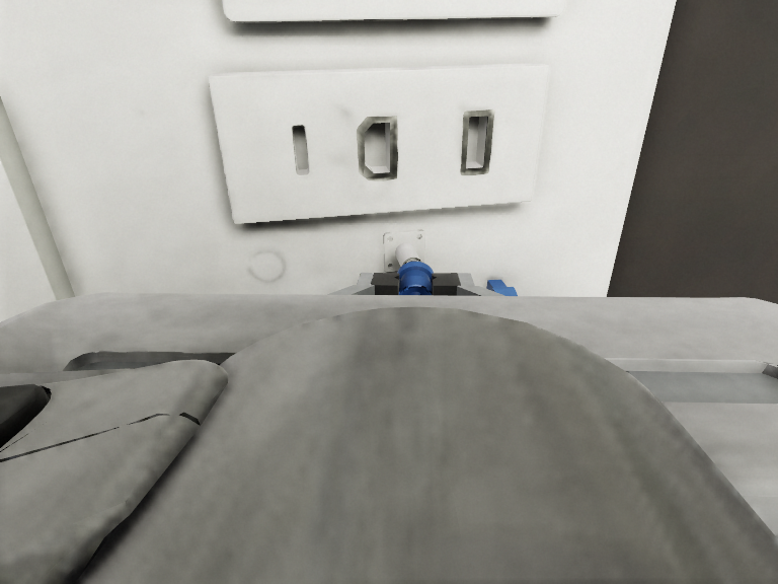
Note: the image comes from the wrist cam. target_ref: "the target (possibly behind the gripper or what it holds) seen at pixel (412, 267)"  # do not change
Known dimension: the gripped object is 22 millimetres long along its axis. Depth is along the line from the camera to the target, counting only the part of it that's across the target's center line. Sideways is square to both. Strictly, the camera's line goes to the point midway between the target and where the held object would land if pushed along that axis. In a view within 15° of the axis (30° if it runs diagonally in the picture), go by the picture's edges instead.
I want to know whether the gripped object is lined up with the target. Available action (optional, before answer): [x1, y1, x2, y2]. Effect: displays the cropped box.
[350, 210, 460, 320]
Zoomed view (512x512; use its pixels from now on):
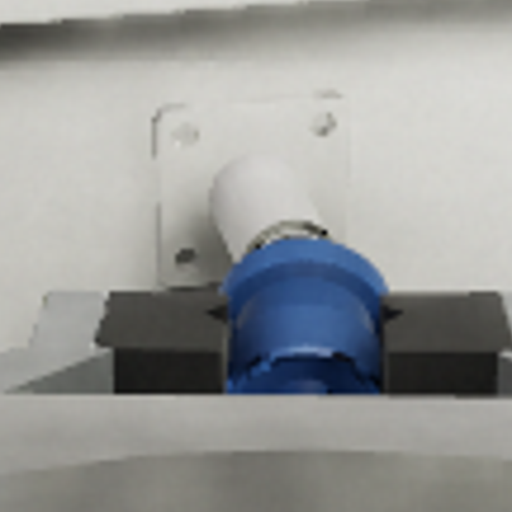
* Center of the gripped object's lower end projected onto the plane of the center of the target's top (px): (297, 292)
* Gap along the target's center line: 2.5 mm
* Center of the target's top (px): (291, 267)

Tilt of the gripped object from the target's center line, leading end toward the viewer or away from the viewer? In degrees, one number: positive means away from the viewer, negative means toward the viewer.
-2.1
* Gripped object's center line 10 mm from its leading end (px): (304, 377)
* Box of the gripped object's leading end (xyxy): [216, 234, 391, 374]
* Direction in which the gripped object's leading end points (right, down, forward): [0.04, -0.61, 0.79]

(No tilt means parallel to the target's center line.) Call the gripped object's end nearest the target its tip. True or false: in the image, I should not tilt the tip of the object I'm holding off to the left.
False

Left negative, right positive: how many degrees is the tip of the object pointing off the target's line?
15.1°

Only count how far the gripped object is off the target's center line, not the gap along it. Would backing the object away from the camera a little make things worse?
Yes

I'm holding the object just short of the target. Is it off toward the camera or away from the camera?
It's off away from the camera.
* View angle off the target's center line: 29.6 deg
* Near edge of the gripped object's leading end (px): (269, 239)
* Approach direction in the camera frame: [-0.18, -0.48, 0.86]
